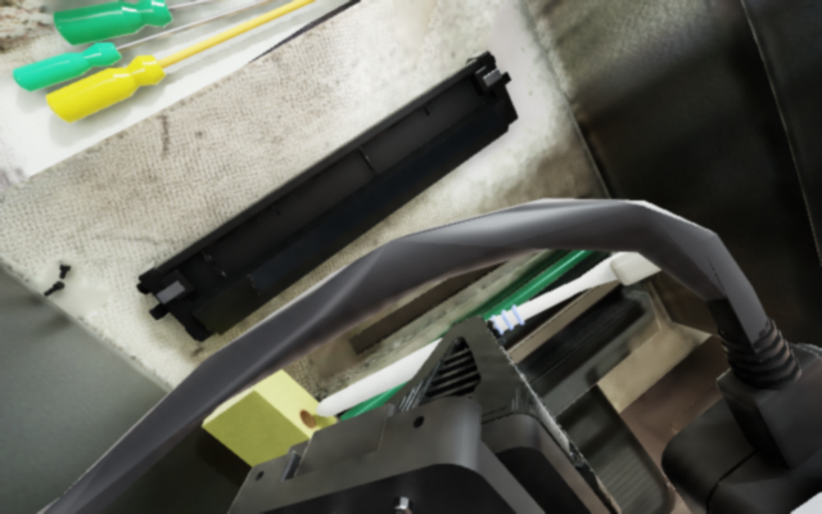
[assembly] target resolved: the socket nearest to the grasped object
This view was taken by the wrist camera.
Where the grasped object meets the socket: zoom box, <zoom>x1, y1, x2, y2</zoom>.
<zoom>260, 350, 390, 480</zoom>
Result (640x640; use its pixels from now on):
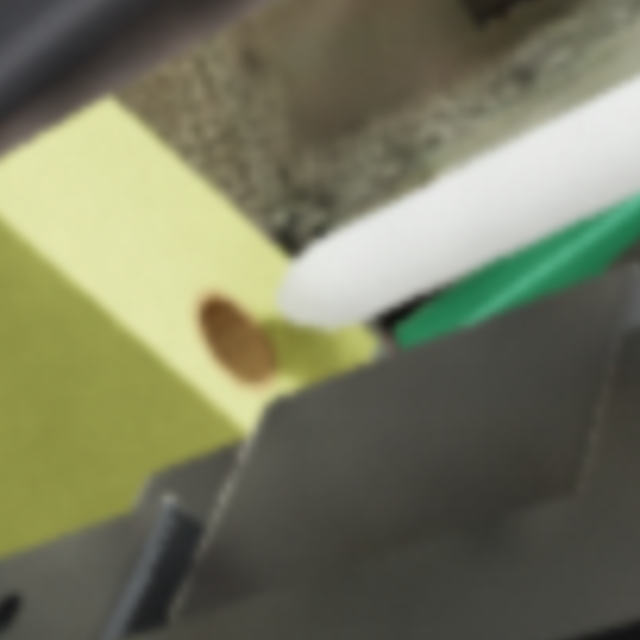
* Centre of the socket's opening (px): (235, 340)
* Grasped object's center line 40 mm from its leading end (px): (574, 168)
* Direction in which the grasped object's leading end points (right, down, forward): [-0.80, 0.49, 0.34]
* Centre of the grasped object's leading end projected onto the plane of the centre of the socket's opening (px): (244, 333)

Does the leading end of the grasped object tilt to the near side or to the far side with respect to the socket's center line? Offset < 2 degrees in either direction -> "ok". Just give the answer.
ok

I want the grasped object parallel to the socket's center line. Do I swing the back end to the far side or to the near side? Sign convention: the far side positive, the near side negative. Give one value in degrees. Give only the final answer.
0

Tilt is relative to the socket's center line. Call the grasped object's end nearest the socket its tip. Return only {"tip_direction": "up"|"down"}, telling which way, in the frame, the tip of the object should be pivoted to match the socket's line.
{"tip_direction": "down"}

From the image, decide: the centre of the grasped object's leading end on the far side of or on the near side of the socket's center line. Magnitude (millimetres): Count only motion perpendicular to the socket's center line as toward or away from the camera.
Far side, 2 mm

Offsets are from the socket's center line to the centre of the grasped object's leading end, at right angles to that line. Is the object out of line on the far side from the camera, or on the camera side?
On the far side from the camera, 2 mm.
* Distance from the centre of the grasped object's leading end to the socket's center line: 2 mm
